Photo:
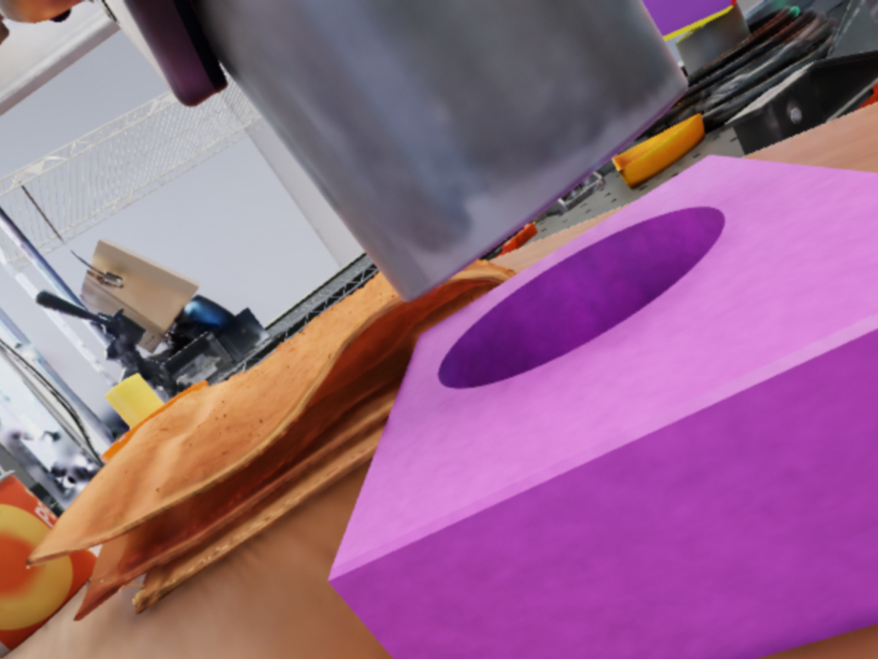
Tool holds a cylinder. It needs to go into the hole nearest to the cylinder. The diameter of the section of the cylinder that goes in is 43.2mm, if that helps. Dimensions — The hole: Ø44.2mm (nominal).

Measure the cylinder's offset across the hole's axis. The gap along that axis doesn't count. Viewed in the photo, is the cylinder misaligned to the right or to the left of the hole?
Right
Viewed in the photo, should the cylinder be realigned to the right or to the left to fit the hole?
Left
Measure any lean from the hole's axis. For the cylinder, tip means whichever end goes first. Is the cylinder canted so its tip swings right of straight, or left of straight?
Right
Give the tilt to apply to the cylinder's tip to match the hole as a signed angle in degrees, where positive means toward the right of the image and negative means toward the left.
-4°
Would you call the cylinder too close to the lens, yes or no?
Yes
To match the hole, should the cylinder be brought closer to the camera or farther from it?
Farther
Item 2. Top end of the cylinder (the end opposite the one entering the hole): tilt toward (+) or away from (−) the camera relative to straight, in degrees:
-4°
